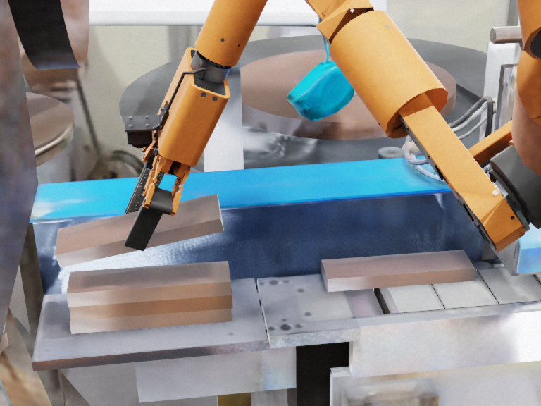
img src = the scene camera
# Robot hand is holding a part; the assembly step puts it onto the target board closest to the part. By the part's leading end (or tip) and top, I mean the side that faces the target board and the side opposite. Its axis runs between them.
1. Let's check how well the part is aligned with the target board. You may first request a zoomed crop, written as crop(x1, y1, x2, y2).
crop(20, 136, 290, 406)
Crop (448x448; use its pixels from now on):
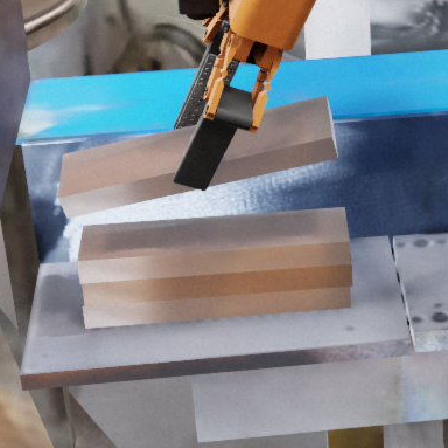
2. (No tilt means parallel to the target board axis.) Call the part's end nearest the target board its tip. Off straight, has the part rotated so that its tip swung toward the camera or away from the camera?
Away from the camera
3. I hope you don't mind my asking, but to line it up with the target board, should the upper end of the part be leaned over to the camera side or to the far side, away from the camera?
Far side
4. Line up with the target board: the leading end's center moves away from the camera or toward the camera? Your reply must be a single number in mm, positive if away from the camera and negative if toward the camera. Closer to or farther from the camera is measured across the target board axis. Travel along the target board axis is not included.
+2.2
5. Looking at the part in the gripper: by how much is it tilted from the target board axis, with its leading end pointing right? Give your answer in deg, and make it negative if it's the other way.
+11
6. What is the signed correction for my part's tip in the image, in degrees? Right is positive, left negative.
-11°
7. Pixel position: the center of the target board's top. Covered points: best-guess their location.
(214, 233)
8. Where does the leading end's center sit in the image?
(202, 166)
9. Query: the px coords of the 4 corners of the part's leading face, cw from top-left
(71, 174), (332, 116), (338, 158), (67, 218)
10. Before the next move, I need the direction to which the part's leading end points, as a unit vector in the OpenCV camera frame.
[0.17, 0.79, 0.59]
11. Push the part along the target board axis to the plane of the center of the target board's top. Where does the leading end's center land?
(208, 235)
